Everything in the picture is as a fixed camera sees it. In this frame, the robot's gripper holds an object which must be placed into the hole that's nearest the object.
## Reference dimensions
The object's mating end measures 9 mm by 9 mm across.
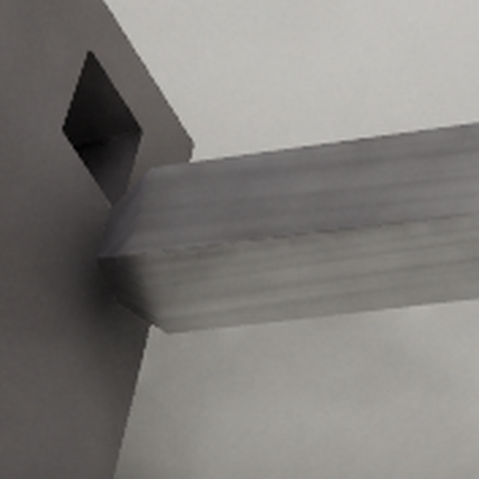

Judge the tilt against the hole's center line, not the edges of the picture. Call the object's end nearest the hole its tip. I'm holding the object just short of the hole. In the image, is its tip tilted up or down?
Up
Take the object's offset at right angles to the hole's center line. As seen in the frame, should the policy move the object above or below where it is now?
Above
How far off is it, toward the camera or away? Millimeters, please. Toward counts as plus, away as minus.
+4.0 mm
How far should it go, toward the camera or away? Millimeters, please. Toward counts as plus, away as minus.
-4.0 mm
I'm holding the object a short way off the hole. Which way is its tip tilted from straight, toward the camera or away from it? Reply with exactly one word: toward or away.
toward
